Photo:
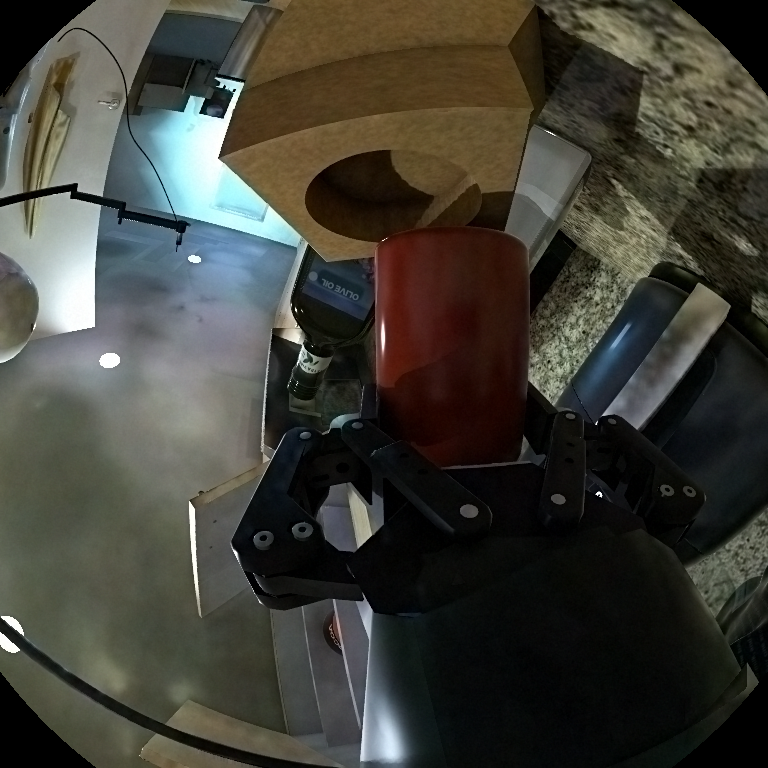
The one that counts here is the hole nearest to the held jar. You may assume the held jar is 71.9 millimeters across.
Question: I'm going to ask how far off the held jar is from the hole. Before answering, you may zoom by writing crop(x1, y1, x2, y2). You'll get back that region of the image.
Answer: crop(200, 100, 660, 560)
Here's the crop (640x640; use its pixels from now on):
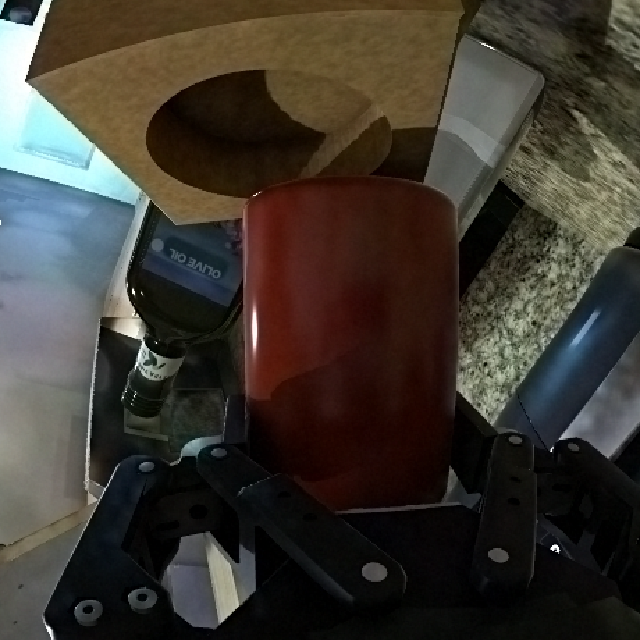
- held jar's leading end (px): (349, 200)
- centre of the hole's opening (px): (269, 147)
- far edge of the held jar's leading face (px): (343, 218)
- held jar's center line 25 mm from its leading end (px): (351, 272)
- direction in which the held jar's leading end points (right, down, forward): [-0.02, -0.98, -0.19]
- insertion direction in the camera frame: [0.00, -1.00, 0.03]
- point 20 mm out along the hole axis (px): (269, 205)
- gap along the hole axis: 7.5 mm
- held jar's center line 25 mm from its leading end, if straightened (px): (353, 269)
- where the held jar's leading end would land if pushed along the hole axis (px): (347, 181)

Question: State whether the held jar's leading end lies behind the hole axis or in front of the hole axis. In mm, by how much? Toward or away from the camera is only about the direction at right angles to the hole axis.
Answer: 23.5 mm behind

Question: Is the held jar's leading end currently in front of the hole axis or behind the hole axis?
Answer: behind

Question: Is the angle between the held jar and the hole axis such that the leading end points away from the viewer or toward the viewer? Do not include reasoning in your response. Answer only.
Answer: toward

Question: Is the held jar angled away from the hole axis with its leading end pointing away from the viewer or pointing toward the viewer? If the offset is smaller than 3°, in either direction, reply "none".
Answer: toward

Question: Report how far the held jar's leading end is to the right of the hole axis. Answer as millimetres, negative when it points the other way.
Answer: 24.5
